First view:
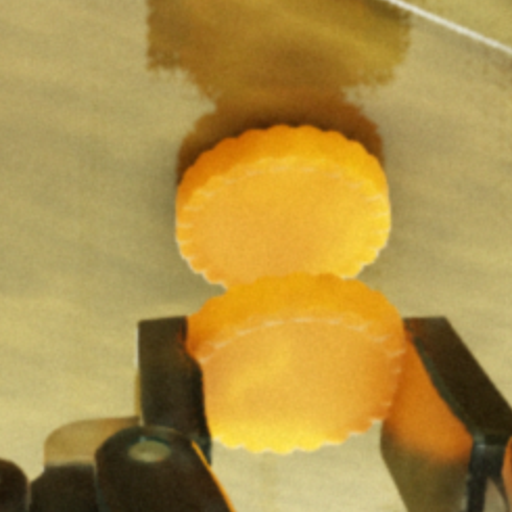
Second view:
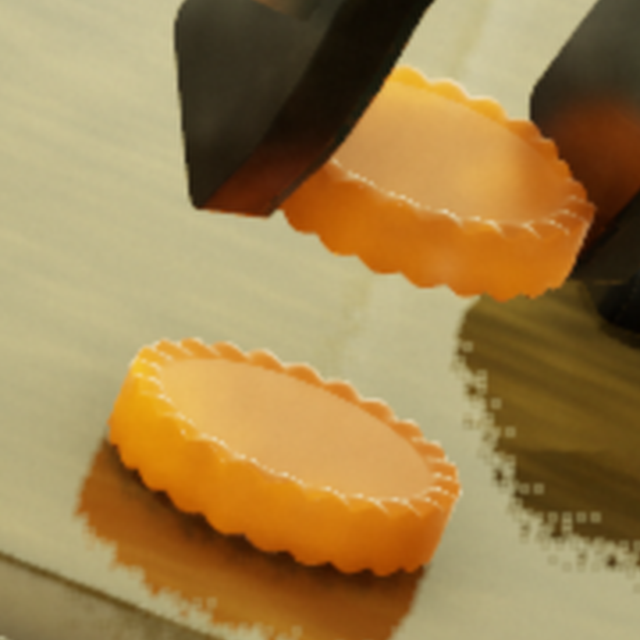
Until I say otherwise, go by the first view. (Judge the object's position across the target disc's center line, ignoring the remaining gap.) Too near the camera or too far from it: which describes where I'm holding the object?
Too near the camera.
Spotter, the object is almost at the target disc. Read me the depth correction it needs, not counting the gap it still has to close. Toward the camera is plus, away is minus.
-1.8 mm
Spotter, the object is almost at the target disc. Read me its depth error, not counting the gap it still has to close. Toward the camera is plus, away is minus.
+1.8 mm
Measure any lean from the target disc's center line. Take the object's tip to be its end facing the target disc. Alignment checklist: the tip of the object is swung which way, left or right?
left
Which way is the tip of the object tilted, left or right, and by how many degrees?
Left, 4.3 degrees
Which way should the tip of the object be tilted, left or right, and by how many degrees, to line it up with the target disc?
Right, 4.3 degrees
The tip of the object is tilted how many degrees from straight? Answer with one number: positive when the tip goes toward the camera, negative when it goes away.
-4.0°
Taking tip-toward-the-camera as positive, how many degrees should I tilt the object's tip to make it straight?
4.0 degrees
